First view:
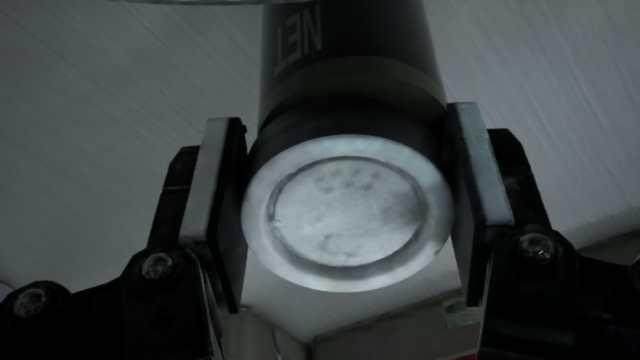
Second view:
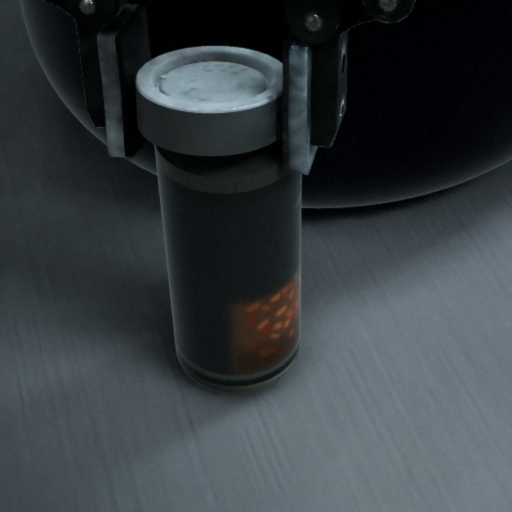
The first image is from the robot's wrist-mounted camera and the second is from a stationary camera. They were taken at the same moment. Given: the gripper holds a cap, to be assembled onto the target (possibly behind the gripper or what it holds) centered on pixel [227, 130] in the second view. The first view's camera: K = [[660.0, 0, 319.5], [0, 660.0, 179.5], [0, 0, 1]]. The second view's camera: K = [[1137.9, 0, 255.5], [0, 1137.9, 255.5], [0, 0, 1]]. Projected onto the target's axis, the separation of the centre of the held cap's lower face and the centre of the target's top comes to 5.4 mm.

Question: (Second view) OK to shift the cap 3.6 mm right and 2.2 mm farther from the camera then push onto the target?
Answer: Not yet. Swing the cap's back end 3° left and 10° closer to the camera, pivoting on its leading end. Then make that move, and push it straight on.

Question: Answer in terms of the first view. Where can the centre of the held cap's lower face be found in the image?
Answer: [344, 179]

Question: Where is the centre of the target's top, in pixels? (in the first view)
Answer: [355, 149]

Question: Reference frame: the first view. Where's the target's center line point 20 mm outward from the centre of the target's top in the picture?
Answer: [362, 228]

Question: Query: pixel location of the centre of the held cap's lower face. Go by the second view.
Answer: [213, 120]

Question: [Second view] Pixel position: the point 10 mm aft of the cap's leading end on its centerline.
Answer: [212, 86]

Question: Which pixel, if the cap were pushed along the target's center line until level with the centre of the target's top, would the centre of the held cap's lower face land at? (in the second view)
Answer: [214, 136]

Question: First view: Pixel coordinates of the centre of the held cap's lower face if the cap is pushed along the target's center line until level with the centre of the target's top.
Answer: [342, 160]

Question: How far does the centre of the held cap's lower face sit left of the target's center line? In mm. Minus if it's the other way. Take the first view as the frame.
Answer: 2.8

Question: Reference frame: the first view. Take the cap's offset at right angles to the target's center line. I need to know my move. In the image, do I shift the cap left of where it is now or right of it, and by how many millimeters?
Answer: Right of it, 2.8 mm
